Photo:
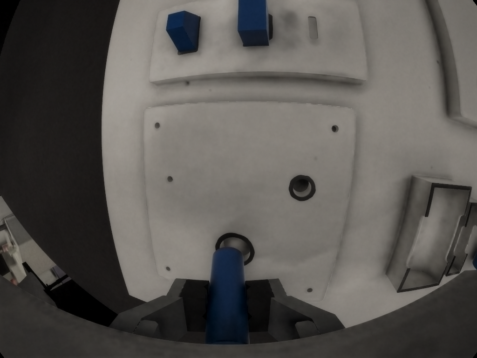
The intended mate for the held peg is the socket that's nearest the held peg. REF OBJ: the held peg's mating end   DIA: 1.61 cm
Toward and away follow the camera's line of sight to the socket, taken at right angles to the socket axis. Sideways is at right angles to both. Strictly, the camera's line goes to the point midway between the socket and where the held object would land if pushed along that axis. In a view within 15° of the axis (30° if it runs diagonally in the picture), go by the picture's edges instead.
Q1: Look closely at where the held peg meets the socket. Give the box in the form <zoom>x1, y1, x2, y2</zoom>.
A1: <zoom>130, 178, 310, 358</zoom>
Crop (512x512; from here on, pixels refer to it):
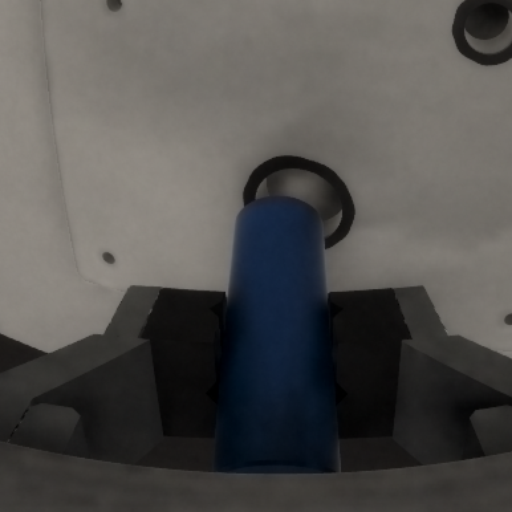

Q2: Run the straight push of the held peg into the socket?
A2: Not yet. Swing the held peg's back end 17° left and 5° toward the camera, pivoting on its leading end. Shift the held peg 1.8 mm right and 1.0 mm toward the camera. Then guide it straight in.

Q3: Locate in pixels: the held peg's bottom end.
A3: (278, 226)

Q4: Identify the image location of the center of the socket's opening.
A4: (298, 207)

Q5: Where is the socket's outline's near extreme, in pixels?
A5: (314, 172)

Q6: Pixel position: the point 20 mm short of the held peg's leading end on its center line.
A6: (278, 311)

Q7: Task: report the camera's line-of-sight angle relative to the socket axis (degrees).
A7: 34°

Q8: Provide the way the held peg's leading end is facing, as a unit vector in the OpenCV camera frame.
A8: [-0.03, -0.37, 0.93]

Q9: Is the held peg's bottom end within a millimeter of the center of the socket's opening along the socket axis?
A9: No

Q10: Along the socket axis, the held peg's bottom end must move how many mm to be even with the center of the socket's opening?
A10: 7.0 mm

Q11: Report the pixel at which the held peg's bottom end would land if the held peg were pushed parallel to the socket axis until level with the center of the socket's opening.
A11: (287, 207)
